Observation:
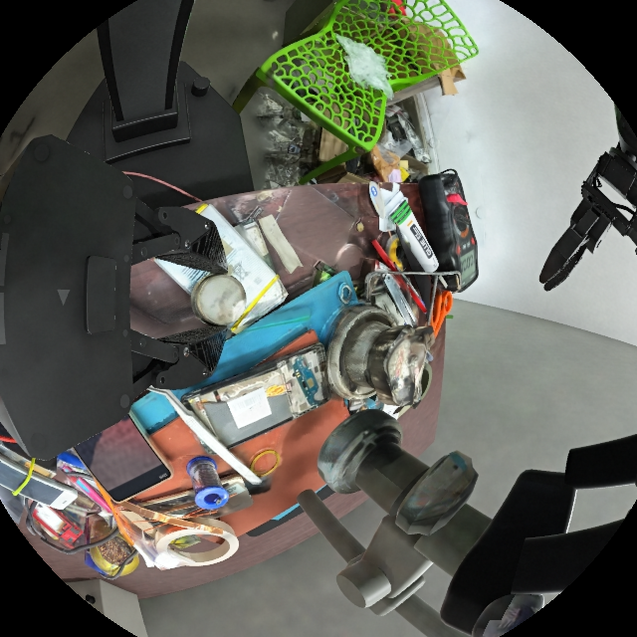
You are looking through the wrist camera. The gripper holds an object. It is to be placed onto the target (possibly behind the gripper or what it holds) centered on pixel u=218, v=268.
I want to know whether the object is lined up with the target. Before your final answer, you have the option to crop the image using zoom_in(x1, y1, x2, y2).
zoom_in(60, 140, 390, 470)
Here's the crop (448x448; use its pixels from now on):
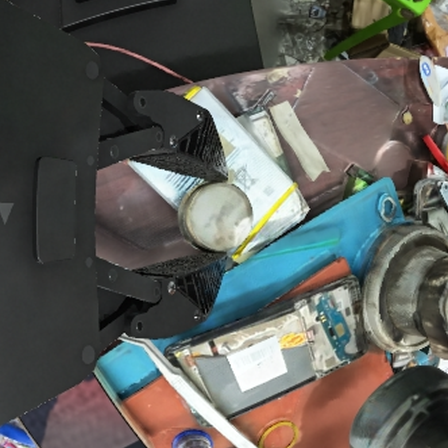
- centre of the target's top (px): (215, 173)
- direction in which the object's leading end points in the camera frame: [-0.64, -0.06, 0.77]

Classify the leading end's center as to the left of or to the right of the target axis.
left

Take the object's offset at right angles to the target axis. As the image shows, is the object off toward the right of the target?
No

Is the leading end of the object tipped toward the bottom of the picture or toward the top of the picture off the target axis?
down

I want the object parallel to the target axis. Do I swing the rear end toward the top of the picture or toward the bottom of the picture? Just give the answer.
down

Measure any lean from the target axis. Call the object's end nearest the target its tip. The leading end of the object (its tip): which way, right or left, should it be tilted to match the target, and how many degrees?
Right, 8°

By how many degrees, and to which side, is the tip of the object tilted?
8° to the left
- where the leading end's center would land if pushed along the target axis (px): (208, 213)

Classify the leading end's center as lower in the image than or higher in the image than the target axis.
lower

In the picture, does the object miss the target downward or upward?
It misses downward in the picture.
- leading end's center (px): (211, 216)
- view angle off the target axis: 10°

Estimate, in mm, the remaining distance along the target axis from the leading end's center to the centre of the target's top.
Unclear when looking along the axis: roughly 1 to 24 mm. A look from the side would help.
